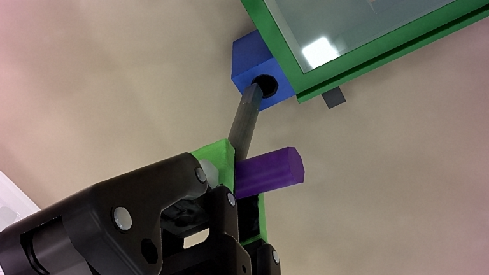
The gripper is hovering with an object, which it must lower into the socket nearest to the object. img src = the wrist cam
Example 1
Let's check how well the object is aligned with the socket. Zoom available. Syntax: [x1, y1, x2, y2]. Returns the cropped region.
[200, 40, 300, 140]
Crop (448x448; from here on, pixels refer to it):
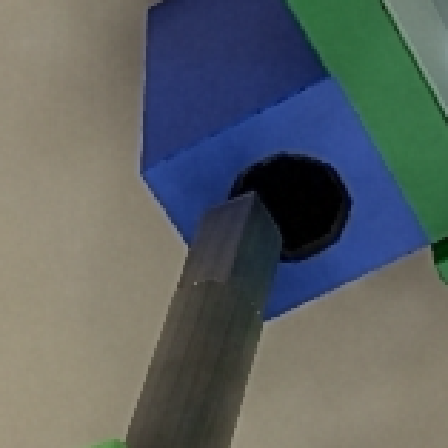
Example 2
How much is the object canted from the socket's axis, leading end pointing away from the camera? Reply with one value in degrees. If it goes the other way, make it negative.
-3.5
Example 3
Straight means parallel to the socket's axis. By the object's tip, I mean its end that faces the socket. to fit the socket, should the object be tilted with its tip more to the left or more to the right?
left
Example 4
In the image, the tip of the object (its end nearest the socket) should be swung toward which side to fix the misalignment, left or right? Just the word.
left
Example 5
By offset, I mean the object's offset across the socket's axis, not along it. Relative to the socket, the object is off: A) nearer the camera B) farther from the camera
A
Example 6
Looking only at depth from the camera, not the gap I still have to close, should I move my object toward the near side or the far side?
Toward the far side.
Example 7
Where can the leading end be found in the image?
[245, 215]
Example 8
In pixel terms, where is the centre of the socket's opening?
[288, 208]
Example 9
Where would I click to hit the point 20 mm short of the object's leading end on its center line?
[217, 311]
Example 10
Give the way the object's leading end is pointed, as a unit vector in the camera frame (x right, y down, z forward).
[0.19, -0.65, 0.74]
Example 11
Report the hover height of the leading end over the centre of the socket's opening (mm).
3.9
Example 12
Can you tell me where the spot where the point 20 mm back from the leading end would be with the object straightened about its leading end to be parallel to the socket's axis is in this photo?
[249, 302]
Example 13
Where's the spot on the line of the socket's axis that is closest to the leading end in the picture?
[289, 224]
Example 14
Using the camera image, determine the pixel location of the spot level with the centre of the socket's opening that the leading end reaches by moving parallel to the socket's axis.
[245, 200]
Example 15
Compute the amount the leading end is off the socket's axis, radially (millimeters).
5.7
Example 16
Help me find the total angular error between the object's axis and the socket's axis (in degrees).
11.8
